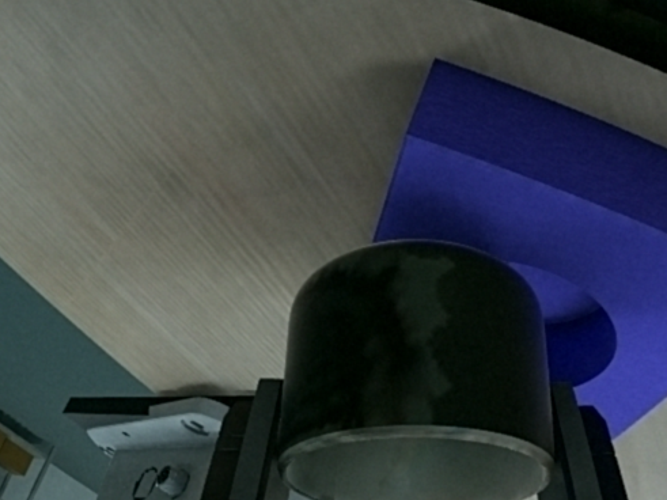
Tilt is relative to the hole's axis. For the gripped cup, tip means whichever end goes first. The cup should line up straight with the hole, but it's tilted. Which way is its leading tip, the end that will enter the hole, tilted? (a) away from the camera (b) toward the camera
b
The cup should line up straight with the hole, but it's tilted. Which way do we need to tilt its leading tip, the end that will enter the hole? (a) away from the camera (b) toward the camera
a
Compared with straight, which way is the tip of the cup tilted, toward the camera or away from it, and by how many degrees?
Toward the camera, 3°
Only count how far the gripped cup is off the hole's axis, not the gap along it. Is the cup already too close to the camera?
Yes
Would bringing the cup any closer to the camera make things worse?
Yes
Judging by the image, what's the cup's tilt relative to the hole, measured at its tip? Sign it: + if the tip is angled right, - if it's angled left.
-14°
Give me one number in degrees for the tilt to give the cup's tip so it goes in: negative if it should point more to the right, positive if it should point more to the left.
-14°
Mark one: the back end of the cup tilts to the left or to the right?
right
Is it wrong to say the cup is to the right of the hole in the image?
Yes
